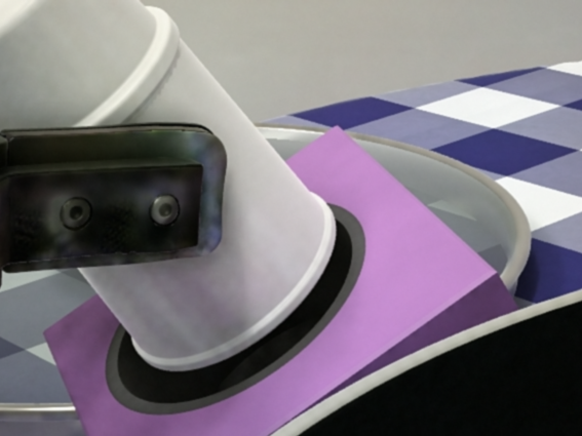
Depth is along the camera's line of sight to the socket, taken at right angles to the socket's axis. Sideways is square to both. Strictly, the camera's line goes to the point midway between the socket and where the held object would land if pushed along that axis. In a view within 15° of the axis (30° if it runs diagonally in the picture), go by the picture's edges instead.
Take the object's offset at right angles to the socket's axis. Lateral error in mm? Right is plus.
2.7 mm
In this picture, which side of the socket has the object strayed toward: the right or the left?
It has strayed toward the right.
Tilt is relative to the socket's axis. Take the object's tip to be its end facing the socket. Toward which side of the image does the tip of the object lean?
Right
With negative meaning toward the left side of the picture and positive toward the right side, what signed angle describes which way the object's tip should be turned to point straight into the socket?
-3°
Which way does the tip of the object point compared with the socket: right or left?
Right
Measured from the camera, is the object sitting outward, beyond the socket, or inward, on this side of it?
Outward
